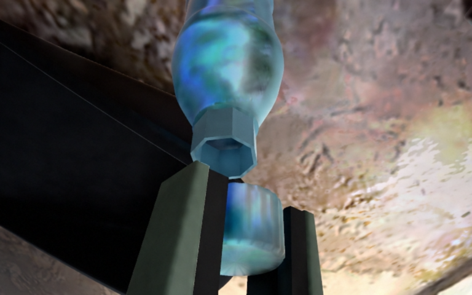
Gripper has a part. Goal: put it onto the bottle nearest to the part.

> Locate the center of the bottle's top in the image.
x=224, y=159

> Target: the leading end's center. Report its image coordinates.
x=236, y=205

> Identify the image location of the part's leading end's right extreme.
x=281, y=207

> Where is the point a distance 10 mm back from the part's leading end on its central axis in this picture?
x=236, y=232

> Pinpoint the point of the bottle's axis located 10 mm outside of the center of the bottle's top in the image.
x=223, y=178

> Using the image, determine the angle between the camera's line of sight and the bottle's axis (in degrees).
47.2

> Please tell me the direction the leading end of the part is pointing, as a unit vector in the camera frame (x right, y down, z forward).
[0.02, -0.79, 0.61]

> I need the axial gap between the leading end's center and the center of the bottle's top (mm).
21.0

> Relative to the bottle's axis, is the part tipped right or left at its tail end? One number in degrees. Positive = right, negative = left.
-0.5

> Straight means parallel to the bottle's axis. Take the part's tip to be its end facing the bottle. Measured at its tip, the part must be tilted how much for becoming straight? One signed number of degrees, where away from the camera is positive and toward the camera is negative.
+7.1°

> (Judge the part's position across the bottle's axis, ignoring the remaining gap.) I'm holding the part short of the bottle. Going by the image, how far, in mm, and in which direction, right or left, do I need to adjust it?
5.0 mm, left

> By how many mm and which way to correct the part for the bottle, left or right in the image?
5.0 mm left

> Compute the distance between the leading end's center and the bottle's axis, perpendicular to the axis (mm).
5.2
